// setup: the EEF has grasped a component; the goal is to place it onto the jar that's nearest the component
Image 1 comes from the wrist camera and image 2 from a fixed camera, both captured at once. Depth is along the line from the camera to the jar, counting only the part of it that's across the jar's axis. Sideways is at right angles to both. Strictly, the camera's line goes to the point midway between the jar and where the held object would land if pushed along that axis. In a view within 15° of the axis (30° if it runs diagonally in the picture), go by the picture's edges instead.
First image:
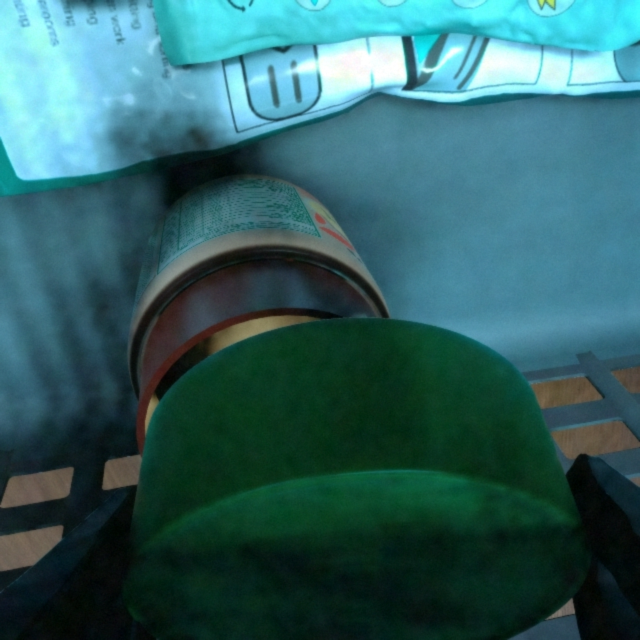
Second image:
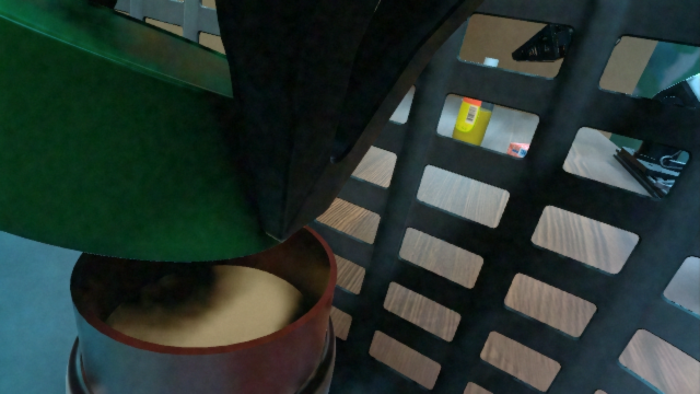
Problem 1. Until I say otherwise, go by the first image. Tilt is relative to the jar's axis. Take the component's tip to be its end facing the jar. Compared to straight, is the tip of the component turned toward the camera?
Yes
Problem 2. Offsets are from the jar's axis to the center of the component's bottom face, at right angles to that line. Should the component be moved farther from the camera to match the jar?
Yes
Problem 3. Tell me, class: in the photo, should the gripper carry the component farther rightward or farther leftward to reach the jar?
It should carry it farther leftward.
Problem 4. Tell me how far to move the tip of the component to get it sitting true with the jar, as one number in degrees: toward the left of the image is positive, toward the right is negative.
10°
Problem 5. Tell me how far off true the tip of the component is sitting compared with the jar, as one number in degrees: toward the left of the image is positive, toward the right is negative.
-10°
